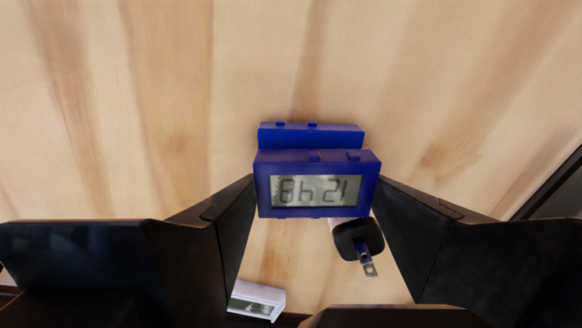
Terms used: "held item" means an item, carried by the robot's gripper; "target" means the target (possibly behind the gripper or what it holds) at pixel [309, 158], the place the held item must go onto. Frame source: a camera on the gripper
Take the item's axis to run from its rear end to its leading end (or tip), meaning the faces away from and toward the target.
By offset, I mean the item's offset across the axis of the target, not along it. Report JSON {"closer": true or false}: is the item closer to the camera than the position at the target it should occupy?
{"closer": false}
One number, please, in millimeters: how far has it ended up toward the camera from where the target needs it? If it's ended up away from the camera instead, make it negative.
-6.7 mm
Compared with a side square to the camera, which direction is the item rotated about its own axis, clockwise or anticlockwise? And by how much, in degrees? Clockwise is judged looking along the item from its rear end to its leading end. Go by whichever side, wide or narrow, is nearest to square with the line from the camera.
12° clockwise
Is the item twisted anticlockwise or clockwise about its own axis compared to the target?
Anticlockwise
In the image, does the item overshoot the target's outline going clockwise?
No.
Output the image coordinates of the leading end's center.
(312, 176)
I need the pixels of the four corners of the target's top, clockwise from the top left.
(256, 128), (366, 131), (354, 184), (258, 182)
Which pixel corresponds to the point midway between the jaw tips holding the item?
(312, 185)
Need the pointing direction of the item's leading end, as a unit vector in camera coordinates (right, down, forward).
[-0.01, -0.48, 0.88]
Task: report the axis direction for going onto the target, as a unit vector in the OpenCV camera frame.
[-0.01, -0.47, 0.88]
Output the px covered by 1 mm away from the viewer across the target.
1.6
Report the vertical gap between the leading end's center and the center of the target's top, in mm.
8.5
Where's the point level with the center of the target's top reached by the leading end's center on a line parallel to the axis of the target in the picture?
(310, 168)
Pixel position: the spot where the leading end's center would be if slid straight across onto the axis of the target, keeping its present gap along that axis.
(310, 165)
